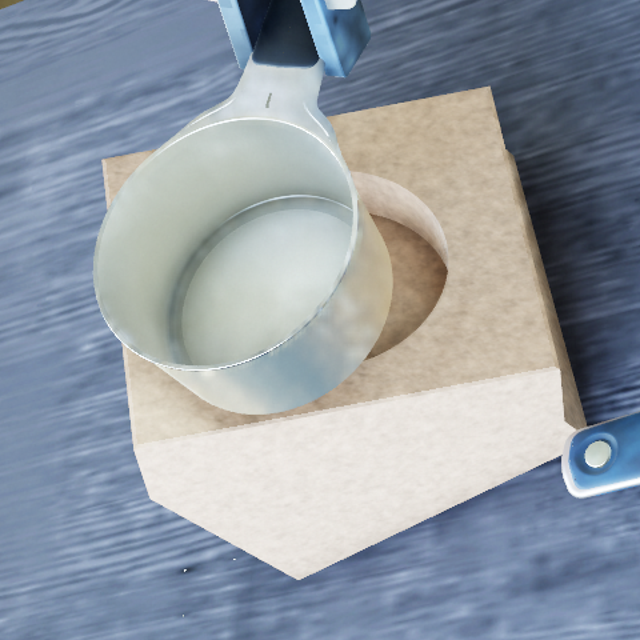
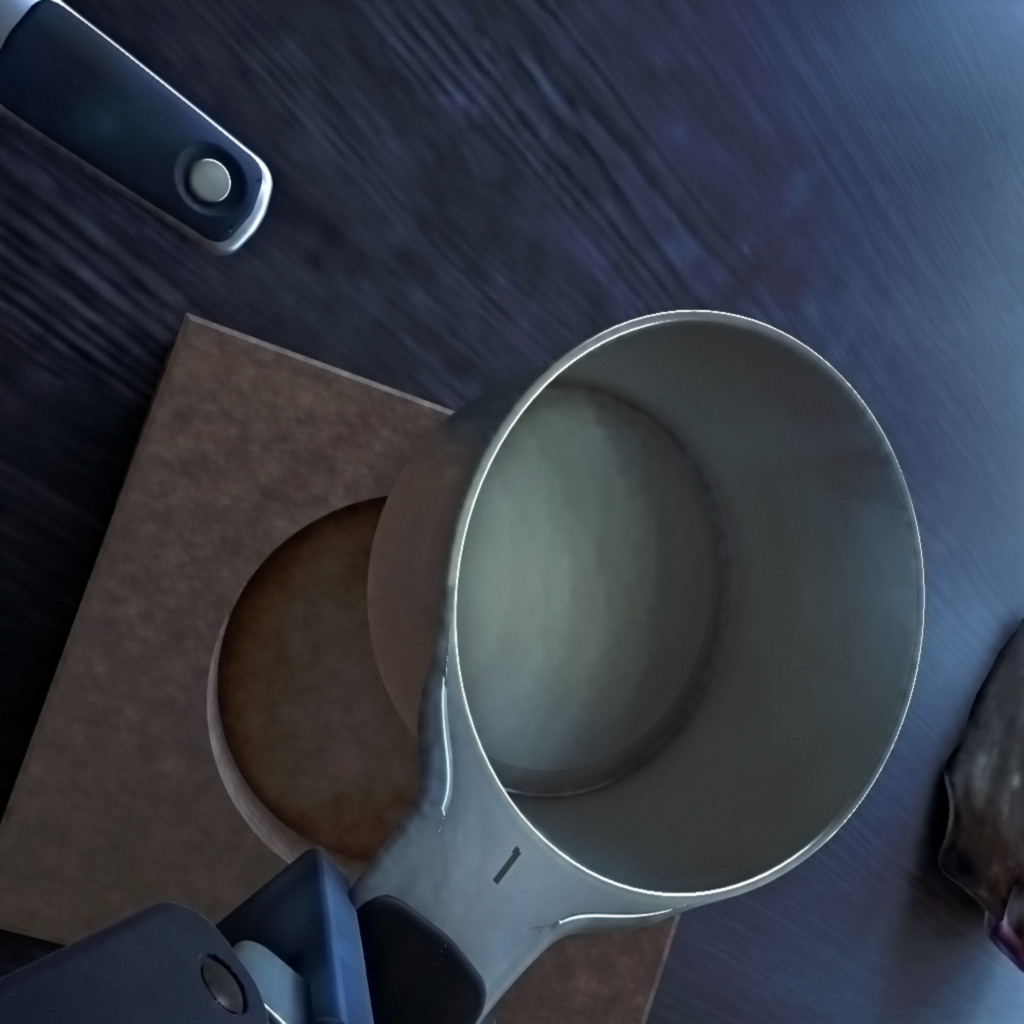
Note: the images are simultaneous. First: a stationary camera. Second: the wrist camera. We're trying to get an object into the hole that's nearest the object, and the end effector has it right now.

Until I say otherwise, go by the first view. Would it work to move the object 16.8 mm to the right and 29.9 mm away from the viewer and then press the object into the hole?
Not yet. Swing the object's tail end 16° to the right and 6° away from the viewer, pivoting on its leading end. Then make that move, and guide it straight in.
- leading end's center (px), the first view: [279, 303]
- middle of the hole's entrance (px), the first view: [324, 266]
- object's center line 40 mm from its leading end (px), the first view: [229, 246]
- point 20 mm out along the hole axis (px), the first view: [316, 229]
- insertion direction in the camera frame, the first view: [0.12, 0.61, 0.78]
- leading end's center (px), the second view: [563, 588]
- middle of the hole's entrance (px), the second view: [417, 696]
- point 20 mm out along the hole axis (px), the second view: [427, 715]
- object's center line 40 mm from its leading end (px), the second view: [695, 602]
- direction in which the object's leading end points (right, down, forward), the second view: [-0.46, 0.01, 0.89]
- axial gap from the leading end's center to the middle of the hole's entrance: 24.6 mm
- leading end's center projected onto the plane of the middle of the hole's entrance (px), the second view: [535, 579]
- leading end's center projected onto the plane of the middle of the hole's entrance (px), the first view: [289, 348]
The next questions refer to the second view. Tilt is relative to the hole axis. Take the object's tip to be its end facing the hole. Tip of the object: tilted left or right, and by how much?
Left by 17°
